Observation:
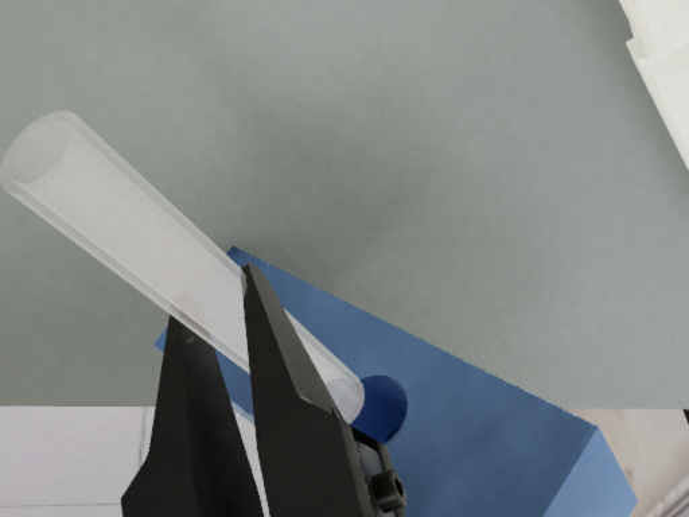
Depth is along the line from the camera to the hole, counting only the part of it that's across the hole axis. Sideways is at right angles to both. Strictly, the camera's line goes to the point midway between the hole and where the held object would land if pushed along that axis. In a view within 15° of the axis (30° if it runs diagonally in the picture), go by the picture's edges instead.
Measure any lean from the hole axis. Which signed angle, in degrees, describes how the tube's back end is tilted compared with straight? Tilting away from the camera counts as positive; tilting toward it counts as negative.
-5°
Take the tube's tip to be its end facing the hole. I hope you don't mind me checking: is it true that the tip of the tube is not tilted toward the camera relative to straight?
Yes
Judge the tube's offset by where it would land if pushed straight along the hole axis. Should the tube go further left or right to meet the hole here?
right
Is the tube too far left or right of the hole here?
left
